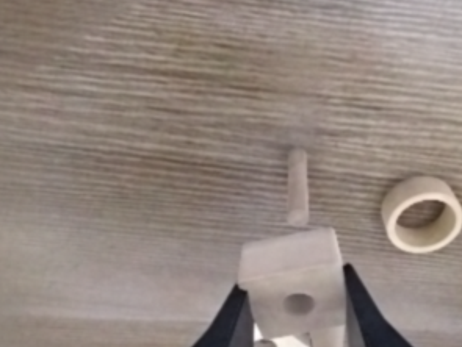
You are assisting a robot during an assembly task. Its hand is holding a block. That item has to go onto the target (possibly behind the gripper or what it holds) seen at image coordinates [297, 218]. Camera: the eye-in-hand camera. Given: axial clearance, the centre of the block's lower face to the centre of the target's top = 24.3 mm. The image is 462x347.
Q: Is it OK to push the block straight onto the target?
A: Yes. It's lined up and straight, so guide it straight on.
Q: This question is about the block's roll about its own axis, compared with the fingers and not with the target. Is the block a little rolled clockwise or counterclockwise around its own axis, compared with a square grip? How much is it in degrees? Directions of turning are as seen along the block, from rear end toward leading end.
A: counterclockwise, 10.1 deg
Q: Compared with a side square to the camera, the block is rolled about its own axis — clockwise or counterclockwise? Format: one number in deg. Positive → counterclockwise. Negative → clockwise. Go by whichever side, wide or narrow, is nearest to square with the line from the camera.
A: 12.4
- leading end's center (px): (297, 265)
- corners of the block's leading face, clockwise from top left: (241, 243), (333, 224), (348, 285), (265, 301)
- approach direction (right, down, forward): [-0.05, -0.48, 0.87]
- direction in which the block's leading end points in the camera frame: [-0.07, -0.50, 0.87]
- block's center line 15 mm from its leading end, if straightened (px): (297, 302)
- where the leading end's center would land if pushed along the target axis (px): (297, 218)
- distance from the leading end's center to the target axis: 0 mm
